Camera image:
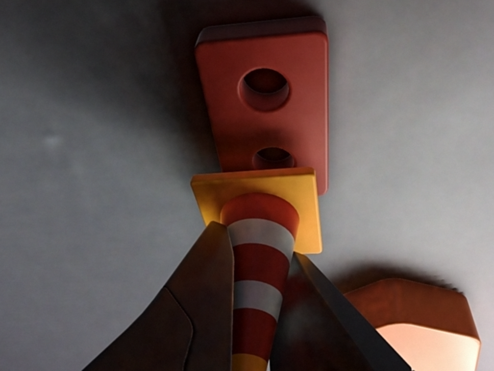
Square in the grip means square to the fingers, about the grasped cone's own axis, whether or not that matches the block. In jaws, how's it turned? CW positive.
-35°

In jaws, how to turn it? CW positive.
+35°

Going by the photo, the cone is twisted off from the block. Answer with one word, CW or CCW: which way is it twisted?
CCW

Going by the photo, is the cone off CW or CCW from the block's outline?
It's off 2° CCW.

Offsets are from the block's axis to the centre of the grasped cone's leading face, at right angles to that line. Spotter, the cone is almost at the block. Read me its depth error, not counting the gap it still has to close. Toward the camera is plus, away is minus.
-21 mm
